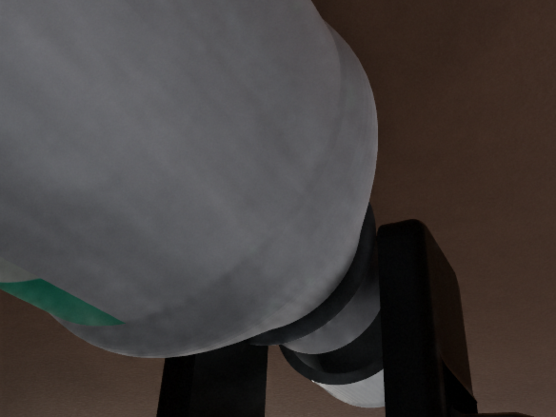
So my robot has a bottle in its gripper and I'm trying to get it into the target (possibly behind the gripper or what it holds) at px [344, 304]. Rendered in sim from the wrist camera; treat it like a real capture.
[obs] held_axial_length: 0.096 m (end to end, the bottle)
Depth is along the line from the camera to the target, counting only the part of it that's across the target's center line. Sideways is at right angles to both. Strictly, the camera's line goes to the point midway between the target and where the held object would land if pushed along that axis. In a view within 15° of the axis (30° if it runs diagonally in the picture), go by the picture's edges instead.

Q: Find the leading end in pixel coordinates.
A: (324, 287)
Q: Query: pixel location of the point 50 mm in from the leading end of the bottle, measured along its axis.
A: (127, 106)
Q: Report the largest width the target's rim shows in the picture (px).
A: 138 px
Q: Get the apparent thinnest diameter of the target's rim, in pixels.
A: 115 px
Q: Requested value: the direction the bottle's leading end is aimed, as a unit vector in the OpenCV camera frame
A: [0.46, 0.50, 0.73]
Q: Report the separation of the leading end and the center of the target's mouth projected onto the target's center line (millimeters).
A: 11.2 mm
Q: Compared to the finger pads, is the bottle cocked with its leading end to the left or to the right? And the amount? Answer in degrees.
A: Right, 3 degrees
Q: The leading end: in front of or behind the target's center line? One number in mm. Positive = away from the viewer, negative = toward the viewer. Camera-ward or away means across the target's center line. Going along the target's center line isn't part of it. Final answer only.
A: -2.0
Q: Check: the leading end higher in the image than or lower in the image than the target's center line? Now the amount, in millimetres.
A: Lower, 0.1 mm
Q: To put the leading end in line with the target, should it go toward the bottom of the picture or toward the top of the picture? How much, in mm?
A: Up, 0.1 mm
